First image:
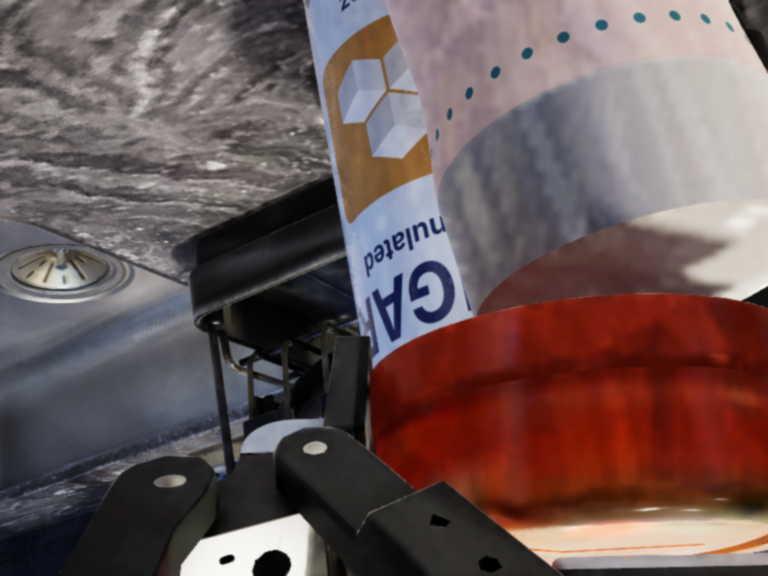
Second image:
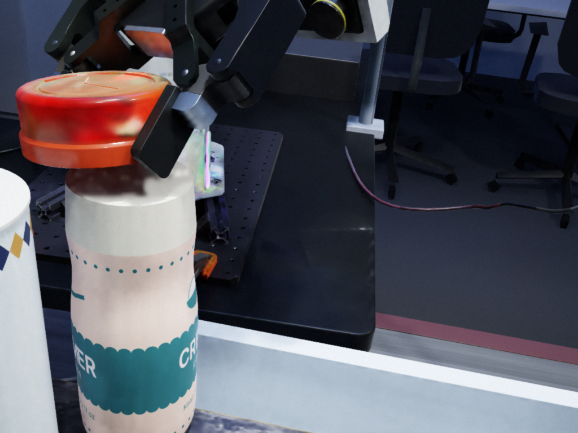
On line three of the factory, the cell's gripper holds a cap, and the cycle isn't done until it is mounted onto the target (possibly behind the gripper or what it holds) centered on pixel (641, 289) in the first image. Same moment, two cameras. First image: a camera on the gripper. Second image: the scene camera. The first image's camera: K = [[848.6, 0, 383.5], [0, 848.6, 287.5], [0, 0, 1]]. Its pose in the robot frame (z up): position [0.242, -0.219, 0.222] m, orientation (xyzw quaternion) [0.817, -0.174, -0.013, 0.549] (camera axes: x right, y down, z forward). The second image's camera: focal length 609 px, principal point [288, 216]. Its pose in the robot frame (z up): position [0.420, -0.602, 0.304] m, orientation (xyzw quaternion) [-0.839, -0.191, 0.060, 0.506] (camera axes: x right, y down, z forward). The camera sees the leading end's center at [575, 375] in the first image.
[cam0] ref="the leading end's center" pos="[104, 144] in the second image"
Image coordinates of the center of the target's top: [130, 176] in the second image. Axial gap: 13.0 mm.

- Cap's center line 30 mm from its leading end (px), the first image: [599, 547]
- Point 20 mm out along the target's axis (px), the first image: [674, 392]
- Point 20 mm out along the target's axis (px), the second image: [129, 138]
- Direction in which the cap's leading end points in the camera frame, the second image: [0.00, 0.92, 0.39]
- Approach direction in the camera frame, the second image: [-0.09, 0.87, 0.48]
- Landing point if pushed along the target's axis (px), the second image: [105, 168]
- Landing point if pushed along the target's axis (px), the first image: [557, 310]

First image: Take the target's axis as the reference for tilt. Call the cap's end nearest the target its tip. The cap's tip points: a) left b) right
b

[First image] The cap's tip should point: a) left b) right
a

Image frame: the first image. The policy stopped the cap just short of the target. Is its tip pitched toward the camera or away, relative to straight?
Its tip is pitched away from the camera.

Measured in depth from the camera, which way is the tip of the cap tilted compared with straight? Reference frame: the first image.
Away from the camera
